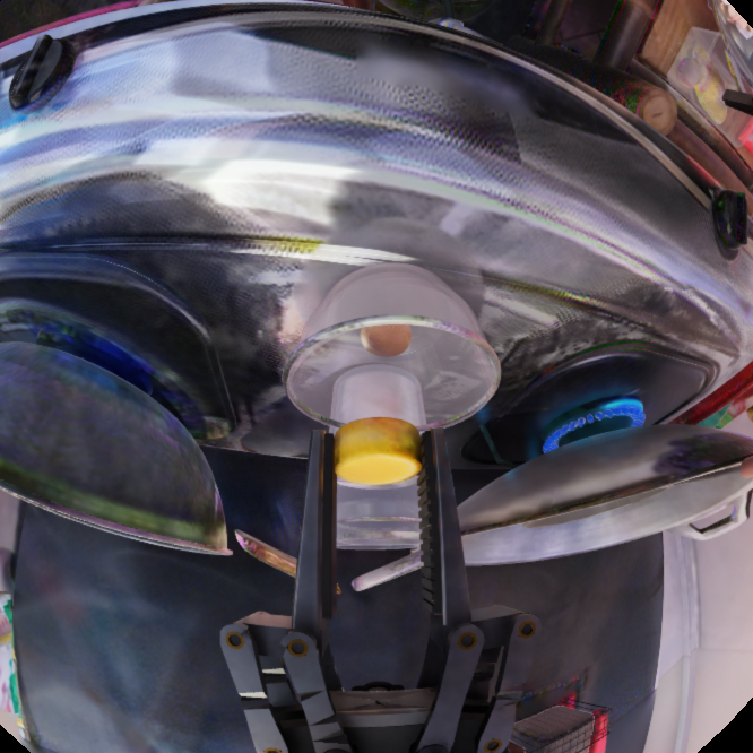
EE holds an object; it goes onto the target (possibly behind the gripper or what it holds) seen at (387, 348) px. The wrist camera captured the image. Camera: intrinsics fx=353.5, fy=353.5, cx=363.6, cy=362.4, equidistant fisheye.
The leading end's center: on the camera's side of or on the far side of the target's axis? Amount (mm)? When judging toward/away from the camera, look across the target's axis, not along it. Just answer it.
7.2 mm to the camera's side
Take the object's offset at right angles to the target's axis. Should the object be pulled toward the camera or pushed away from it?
pushed
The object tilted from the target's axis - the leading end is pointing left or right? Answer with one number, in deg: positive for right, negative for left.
-1
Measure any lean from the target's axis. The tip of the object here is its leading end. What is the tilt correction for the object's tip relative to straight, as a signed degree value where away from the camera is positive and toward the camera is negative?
-5°
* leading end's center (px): (377, 436)
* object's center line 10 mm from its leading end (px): (377, 461)
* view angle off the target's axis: 54 deg
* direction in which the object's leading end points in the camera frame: [0.01, -0.77, 0.63]
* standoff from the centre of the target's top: 46.4 mm
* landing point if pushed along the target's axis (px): (376, 338)
